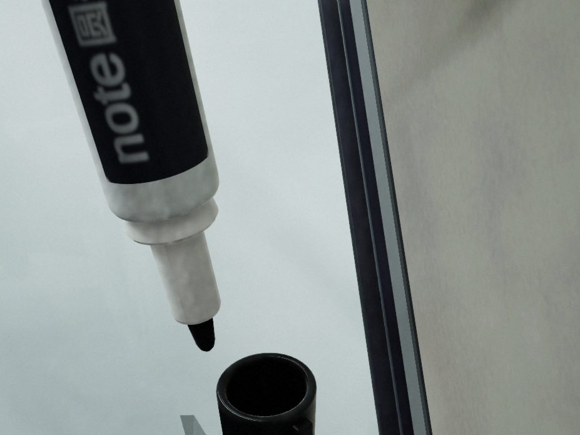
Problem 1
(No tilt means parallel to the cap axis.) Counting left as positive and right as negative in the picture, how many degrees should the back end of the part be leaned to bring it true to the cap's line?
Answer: -8°
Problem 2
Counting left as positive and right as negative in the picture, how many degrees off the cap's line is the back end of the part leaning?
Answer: 8°
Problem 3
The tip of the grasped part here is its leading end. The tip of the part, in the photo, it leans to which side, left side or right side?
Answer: right
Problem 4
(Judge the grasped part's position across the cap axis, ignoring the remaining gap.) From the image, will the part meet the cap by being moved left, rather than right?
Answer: No
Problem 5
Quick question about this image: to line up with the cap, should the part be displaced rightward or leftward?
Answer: It should be displaced rightward.
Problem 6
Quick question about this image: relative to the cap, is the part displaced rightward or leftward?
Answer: It's displaced leftward.
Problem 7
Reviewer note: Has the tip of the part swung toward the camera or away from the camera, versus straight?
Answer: The tip has swung 2° toward the camera.
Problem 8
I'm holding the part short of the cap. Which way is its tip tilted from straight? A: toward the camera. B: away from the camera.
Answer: A
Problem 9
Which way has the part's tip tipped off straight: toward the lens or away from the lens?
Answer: Toward the lens, by 2°.
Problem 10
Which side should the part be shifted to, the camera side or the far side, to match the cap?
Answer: The camera side, 8.7 mm.
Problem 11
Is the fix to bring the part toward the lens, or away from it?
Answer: Toward the lens, 8.7 mm.
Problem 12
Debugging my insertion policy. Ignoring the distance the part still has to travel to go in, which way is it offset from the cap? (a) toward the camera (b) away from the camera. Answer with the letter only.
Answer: b
